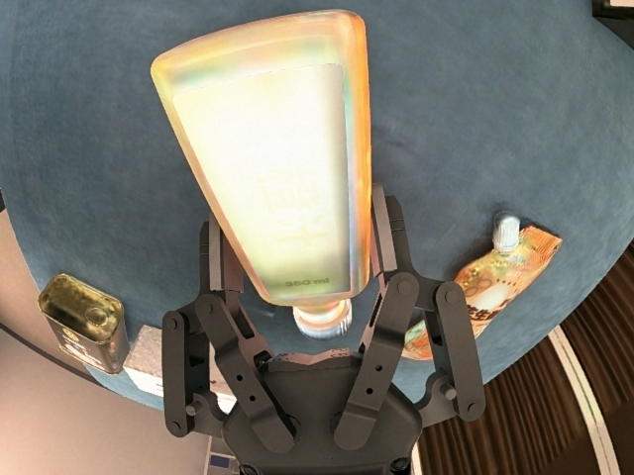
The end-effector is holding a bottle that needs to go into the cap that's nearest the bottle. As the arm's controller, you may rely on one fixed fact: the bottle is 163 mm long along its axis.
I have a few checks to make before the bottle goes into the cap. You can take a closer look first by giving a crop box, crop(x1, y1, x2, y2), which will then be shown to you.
crop(220, 90, 490, 360)
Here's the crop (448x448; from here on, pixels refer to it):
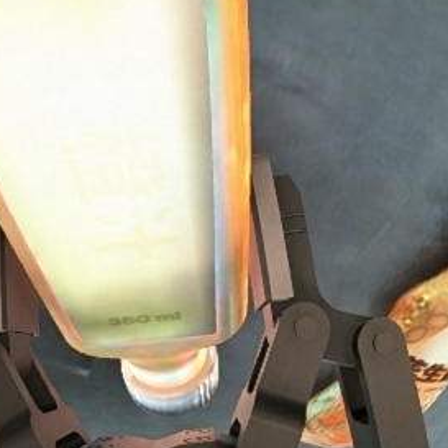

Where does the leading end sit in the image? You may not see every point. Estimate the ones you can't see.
x=166, y=351

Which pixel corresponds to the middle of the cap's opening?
x=168, y=357

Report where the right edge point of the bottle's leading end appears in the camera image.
x=205, y=342

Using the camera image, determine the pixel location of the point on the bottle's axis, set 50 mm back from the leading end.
x=147, y=279

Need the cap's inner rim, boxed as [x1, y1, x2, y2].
[124, 325, 212, 393]

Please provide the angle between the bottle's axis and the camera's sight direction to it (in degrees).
28 degrees

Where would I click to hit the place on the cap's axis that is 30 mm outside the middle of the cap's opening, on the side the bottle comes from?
x=158, y=307

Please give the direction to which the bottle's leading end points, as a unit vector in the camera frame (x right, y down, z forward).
[0.13, 0.65, 0.75]

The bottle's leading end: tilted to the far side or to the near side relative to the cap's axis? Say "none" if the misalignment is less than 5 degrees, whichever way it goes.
far side
